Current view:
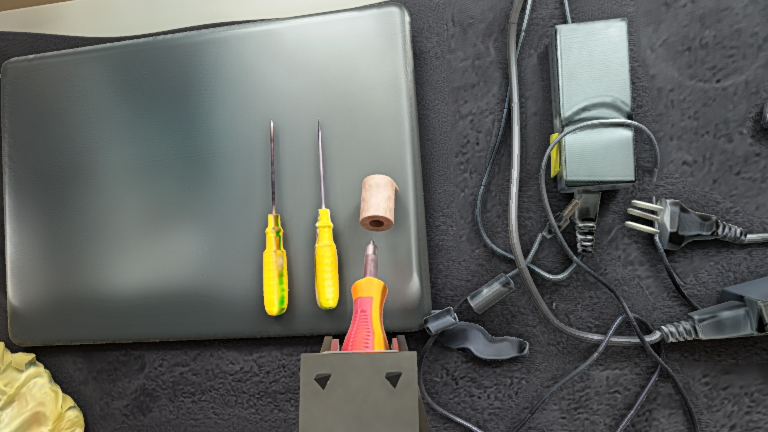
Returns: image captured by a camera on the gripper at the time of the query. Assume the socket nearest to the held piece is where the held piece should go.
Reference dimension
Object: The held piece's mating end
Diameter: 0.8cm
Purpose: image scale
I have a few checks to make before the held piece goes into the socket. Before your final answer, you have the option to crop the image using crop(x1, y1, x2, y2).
crop(330, 190, 440, 300)
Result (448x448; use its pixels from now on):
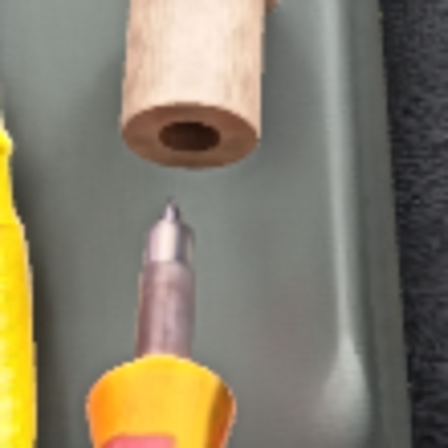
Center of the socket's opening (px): (189, 137)
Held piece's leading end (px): (172, 198)
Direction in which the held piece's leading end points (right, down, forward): [0.02, -0.66, 0.75]
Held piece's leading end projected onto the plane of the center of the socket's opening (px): (174, 153)

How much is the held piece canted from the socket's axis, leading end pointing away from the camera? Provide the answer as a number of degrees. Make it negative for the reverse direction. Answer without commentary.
18

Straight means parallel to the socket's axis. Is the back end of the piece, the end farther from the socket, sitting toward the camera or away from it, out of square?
Toward the camera

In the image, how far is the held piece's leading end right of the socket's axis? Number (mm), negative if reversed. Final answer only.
-2.1

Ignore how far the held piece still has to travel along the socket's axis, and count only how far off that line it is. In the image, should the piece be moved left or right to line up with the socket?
Right

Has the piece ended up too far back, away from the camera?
Yes
